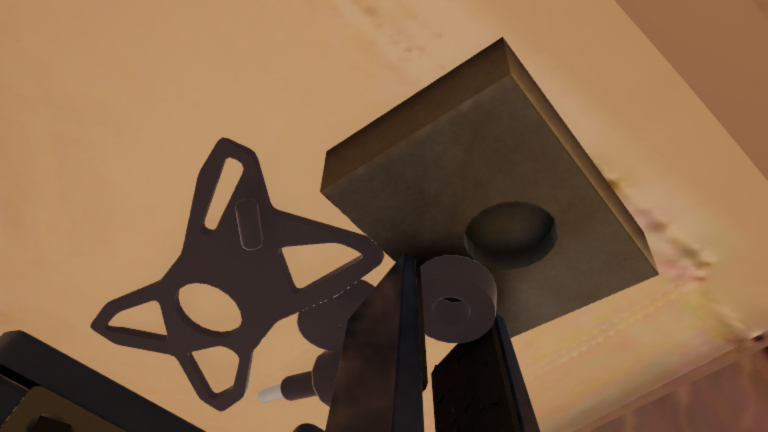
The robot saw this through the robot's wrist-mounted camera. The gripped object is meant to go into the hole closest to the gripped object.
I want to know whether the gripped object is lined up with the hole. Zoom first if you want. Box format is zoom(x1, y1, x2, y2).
zoom(260, 92, 600, 432)
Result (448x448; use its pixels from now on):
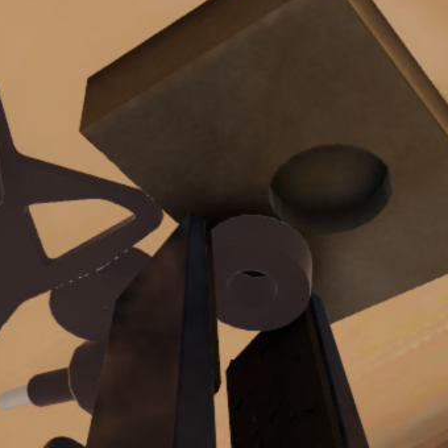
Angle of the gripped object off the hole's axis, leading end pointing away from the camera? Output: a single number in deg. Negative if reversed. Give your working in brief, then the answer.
If it were straight, the gripped object would be seen about 48° from end-on
It's seen about 41° from end-on
Its rear end leans 48 - 41 = 7° nearer to the camera, so its leading end points further from the camera
Final answer: 7
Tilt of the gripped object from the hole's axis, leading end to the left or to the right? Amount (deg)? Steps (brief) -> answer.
Leading end at (255, 257)
10 mm back along its center line: (251, 290)
If it were straight, that would be at (258, 295)
The difference has a component of 5.5 px to the left
At about 5.07 px/mm, that's 5.5 / 5.07 = 1.1 mm
Its rear end leans asin(1.1 / 10) = 6° that way, so its leading end points to the right
Final answer: right, 6 degrees
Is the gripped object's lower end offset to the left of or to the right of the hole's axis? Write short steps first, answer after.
Leading end at (255, 257), hole at (330, 191)
Gap along the axis ≈ 3.4 mm
Pushed straight in, it lands at (255, 245)
Its miss has a component of 80.3 px to the left
Scale that way ≈ 4.97 px/mm
Offset = 80.3 / 4.97 = 16.2 mm
Final answer: left
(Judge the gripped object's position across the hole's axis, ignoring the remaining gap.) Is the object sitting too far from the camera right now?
Yes
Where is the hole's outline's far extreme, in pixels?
(332, 233)
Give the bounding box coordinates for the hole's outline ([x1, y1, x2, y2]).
[268, 144, 392, 234]
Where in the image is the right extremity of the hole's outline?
(393, 184)
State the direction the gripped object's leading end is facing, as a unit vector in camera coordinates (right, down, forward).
[0.16, -0.57, 0.81]
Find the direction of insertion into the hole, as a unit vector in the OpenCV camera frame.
[0.03, -0.66, 0.75]
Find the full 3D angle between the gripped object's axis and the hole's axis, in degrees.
10 degrees
